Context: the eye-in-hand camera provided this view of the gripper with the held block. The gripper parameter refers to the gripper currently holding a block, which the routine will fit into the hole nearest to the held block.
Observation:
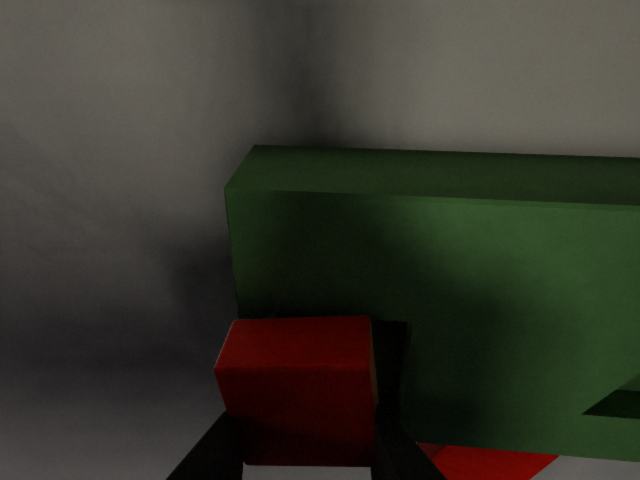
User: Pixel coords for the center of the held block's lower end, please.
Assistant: x=309, y=367

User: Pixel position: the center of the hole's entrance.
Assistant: x=337, y=370

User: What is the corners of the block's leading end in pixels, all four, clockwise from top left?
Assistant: x=231, y=318, x=370, y=313, x=380, y=412, x=258, y=412

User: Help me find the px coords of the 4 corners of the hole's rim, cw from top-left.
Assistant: x=266, y=312, x=413, y=322, x=400, y=422, x=273, y=411

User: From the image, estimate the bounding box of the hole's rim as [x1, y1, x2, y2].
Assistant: [266, 312, 413, 422]

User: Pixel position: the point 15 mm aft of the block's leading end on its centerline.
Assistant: x=300, y=419

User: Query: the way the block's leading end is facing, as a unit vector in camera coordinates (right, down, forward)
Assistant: [0.10, -0.50, 0.86]

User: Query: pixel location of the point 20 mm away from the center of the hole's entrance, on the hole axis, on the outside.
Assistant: x=330, y=440

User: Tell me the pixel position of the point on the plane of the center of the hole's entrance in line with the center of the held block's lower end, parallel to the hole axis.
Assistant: x=311, y=355

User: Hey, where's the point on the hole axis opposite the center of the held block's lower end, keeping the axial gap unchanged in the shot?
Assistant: x=336, y=383

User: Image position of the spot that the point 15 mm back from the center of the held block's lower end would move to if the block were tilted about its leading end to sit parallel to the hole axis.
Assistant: x=300, y=419

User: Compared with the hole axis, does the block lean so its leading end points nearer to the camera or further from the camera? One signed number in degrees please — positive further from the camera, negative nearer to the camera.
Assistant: 0

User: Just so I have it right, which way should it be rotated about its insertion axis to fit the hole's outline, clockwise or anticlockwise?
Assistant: Clockwise

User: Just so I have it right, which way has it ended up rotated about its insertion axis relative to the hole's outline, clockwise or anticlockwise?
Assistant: Anticlockwise

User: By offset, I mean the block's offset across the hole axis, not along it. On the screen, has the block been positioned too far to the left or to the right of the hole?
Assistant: It has been positioned too far to the left.

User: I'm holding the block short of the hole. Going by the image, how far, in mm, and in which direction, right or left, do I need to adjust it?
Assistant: 6.9 mm, right

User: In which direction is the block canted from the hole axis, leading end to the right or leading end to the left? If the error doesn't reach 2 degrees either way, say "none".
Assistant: none

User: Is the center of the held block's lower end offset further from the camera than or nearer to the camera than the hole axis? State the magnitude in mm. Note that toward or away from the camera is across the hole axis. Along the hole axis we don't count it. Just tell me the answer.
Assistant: Nearer, 3.9 mm

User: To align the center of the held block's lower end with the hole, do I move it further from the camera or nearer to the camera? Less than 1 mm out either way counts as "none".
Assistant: Further
